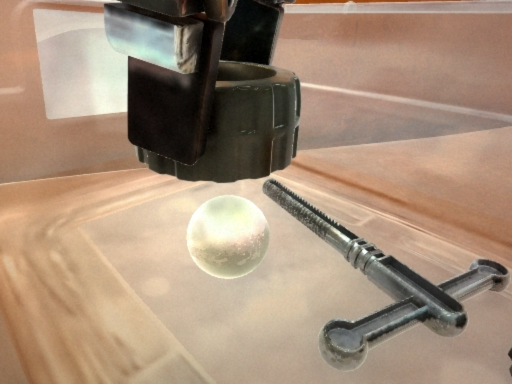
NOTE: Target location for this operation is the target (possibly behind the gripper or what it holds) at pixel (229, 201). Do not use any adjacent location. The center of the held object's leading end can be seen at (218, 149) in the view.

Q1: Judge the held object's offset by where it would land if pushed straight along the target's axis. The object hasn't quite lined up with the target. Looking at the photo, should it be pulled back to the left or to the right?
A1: It should be pulled back to the right.
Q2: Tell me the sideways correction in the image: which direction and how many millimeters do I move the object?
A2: Right, 5.0 mm
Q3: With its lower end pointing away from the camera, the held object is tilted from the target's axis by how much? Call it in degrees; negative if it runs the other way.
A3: -0.2
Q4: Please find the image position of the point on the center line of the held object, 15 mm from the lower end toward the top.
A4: (217, 111)
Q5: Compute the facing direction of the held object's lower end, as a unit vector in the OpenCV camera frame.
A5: [-0.04, 0.88, 0.47]
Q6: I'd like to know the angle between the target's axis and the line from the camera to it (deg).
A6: 59.8
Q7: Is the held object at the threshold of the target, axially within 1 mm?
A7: no
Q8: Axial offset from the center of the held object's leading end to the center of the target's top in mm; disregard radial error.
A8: 22.8 mm
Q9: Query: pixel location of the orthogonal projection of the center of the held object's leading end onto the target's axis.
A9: (231, 150)
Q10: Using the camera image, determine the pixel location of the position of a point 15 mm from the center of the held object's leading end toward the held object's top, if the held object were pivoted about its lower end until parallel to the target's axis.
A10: (218, 111)
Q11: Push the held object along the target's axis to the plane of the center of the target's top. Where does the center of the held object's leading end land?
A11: (217, 200)
